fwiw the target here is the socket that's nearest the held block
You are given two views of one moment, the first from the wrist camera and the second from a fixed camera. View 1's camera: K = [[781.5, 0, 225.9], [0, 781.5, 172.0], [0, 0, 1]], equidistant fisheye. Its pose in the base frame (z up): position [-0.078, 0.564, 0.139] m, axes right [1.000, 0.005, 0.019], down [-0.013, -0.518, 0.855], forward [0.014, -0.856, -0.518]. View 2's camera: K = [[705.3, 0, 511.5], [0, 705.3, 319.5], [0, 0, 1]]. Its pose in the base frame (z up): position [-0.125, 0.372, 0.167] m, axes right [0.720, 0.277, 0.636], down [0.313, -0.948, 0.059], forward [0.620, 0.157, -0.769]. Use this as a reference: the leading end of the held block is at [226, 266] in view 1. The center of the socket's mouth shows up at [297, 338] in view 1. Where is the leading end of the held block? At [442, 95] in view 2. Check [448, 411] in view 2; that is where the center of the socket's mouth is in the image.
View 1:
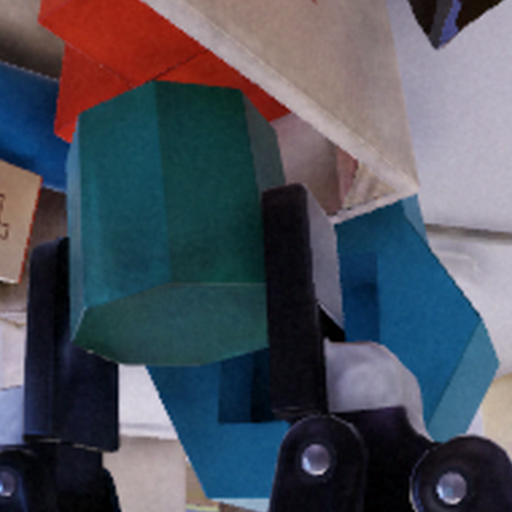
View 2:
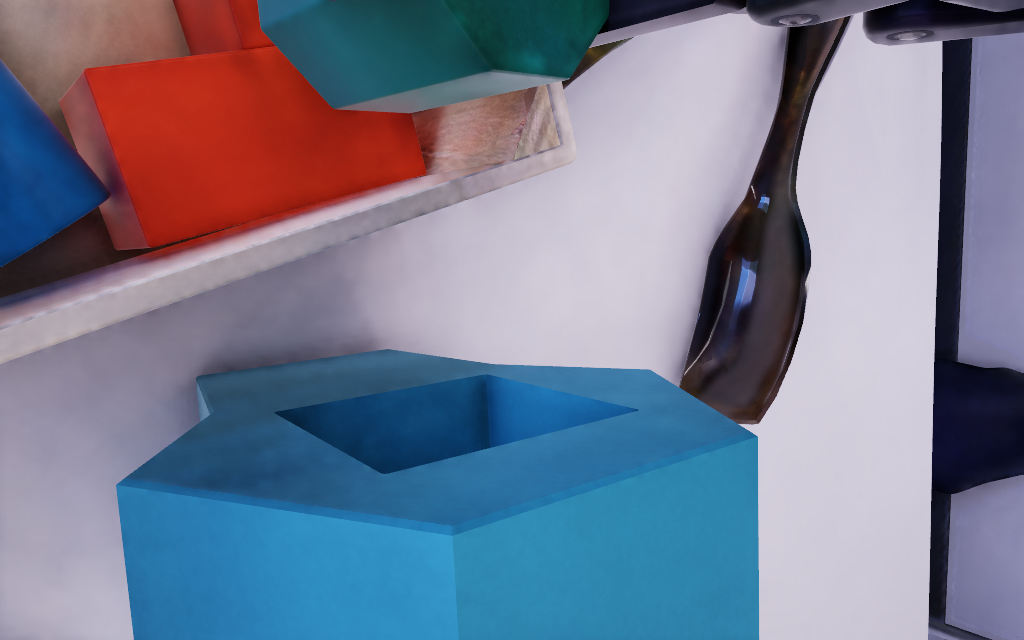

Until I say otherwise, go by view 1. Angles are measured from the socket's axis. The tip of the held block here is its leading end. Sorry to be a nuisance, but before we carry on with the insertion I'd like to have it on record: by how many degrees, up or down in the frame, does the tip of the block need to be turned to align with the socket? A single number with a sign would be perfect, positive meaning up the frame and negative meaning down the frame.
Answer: -2°
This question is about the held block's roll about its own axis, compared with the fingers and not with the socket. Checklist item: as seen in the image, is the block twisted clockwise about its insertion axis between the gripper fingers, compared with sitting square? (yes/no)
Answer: No
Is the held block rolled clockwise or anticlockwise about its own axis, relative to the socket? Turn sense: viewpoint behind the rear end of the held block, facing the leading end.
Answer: Anticlockwise
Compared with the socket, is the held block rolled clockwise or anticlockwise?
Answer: Anticlockwise
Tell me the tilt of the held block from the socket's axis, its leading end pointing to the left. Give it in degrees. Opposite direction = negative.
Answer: -2
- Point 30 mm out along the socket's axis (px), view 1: [253, 300]
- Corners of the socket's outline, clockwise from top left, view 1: [225, 271], [376, 250], [381, 414], [217, 424]
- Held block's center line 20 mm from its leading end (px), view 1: [177, 230]
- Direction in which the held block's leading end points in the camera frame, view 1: [0.45, 0.43, 0.78]
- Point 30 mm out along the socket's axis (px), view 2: [437, 225]
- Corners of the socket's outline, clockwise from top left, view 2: [272, 412], [486, 374], [640, 410], [383, 474]
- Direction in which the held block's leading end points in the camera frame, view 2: [0.06, 0.98, 0.17]
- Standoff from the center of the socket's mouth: 50 mm
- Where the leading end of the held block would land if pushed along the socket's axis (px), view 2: [460, 408]
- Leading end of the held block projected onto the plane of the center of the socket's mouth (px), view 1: [306, 337]
